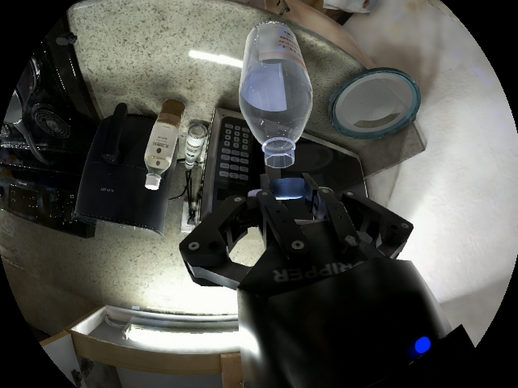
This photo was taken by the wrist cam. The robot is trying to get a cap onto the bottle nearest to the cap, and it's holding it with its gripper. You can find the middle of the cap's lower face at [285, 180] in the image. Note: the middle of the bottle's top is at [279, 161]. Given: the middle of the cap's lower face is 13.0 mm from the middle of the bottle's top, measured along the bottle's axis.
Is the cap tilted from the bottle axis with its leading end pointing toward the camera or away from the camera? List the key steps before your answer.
If it were straight, the cap would be seen about 68° from end-on
It's seen about 83° from end-on
Its rear end leans 83 - 68 = 15° away from the camera, so its leading end points toward the camera
So: Toward
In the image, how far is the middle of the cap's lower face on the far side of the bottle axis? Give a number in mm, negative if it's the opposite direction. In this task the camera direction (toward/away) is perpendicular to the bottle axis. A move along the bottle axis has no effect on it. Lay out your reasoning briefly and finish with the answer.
Leading end at [285, 180], bottle at [279, 161]
Gap along the axis ≈ 13.0 mm
Pushed straight on, it lands at [285, 167]
Its miss has a component of 5.9 px away from the camera
Scale that way ≈ 0.51 px/mm
Offset = 5.9 / 0.51 = 11.6 mm
So: 11.6
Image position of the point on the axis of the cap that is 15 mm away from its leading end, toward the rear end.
[286, 197]
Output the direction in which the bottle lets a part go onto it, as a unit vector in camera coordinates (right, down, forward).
[0.01, -0.95, 0.31]
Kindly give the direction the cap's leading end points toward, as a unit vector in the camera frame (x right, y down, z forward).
[-0.05, -1.00, 0.06]
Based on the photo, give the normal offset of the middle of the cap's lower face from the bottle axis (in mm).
12.3 mm
